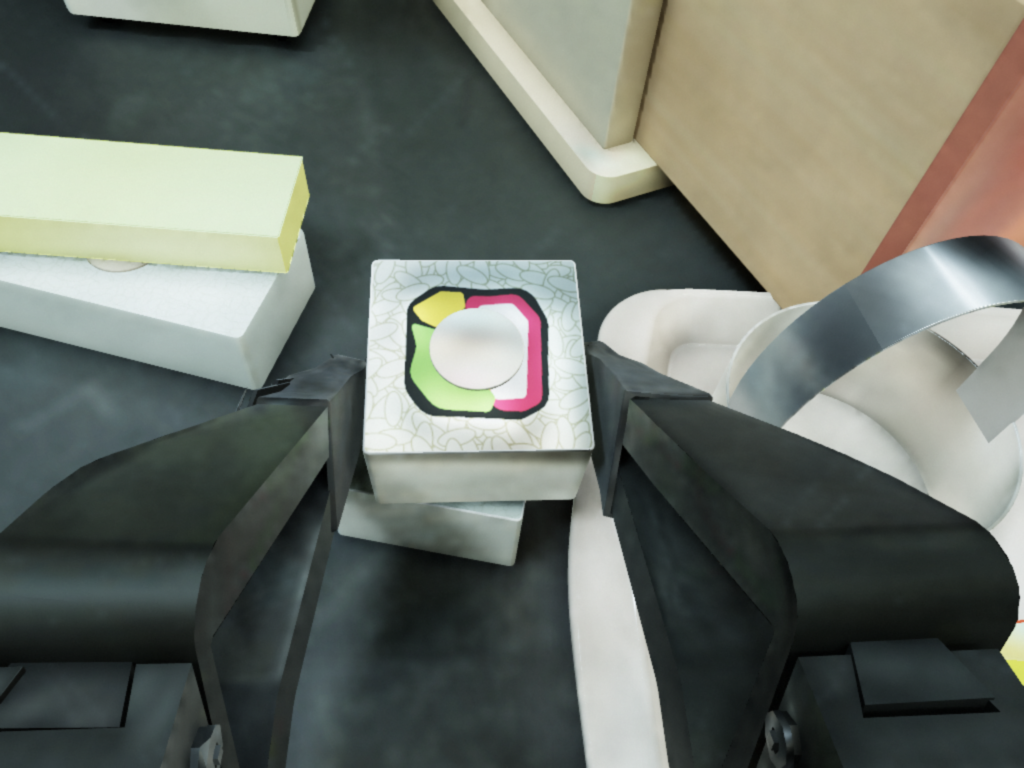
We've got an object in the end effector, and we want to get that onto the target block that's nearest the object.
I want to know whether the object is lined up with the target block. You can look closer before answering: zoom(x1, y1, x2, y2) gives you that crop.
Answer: zoom(160, 160, 700, 700)
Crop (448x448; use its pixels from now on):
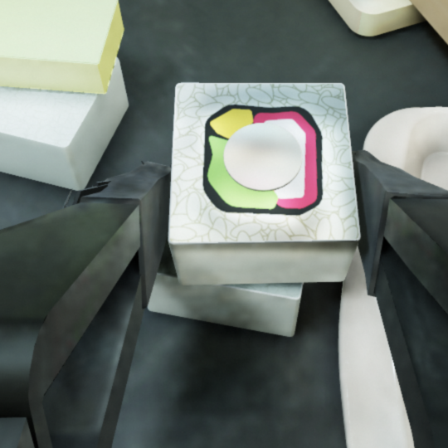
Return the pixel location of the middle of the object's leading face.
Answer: (260, 208)
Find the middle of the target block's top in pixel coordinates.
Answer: (234, 215)
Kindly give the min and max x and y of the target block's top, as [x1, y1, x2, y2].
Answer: [133, 142, 324, 299]
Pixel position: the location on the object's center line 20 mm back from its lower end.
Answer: (262, 164)
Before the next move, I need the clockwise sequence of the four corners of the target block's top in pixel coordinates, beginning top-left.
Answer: (177, 142), (324, 167), (301, 299), (133, 269)
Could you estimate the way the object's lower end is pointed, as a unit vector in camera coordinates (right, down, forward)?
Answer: [-0.06, 0.48, 0.88]
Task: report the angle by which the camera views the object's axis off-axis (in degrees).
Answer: 26.6°
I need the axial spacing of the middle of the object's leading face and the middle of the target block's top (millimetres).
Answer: 3.5 mm
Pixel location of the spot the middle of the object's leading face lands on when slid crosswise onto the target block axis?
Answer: (234, 207)
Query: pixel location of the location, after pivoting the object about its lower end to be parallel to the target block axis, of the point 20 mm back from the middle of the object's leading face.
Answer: (263, 156)
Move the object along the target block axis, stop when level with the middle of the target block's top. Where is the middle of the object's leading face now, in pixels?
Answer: (260, 216)
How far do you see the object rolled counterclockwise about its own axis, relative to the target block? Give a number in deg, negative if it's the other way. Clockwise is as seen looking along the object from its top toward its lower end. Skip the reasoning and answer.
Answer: 12.5
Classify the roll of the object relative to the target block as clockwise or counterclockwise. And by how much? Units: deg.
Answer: Counterclockwise, 12.5°
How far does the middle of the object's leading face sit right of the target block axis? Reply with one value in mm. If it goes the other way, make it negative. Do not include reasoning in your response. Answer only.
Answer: 6.2
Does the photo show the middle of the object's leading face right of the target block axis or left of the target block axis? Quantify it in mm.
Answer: Right, 6.2 mm
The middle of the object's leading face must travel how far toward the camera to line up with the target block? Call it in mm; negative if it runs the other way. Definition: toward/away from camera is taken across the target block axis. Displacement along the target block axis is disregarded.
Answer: -0.2
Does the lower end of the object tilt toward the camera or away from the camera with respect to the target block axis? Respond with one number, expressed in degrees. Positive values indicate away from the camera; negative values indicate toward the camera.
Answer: 6.0
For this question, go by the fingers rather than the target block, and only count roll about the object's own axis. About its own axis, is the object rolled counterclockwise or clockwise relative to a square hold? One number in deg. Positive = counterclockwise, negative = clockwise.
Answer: 0.7
